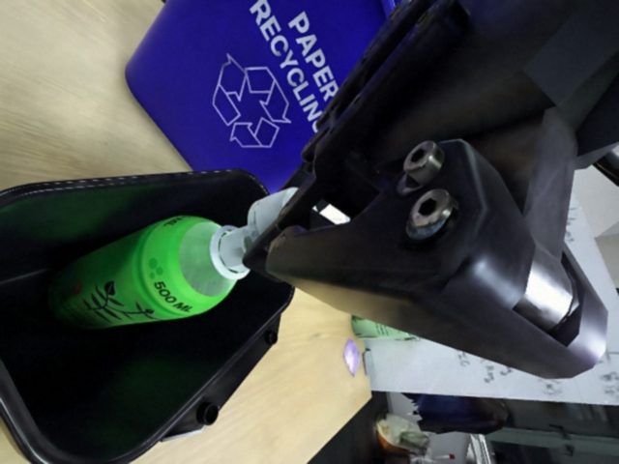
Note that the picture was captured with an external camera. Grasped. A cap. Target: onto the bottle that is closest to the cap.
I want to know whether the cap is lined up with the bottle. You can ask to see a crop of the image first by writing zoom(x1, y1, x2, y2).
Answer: zoom(170, 160, 300, 290)
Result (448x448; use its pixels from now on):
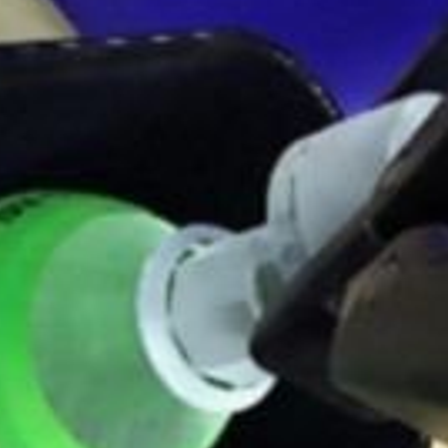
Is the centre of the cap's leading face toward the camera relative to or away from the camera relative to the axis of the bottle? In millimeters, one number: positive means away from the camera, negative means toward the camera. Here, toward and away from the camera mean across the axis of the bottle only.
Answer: -9
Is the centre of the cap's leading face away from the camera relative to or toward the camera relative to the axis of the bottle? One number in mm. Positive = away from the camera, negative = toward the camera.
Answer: -9
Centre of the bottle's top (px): (301, 292)
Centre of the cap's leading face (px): (343, 238)
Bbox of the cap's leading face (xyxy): [265, 137, 408, 343]
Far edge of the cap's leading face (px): (401, 223)
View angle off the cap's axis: 51°
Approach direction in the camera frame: [-0.84, 0.24, 0.49]
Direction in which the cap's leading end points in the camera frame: [-0.83, 0.24, 0.51]
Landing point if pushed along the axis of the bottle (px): (251, 268)
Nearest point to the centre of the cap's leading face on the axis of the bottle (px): (391, 267)
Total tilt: 1°
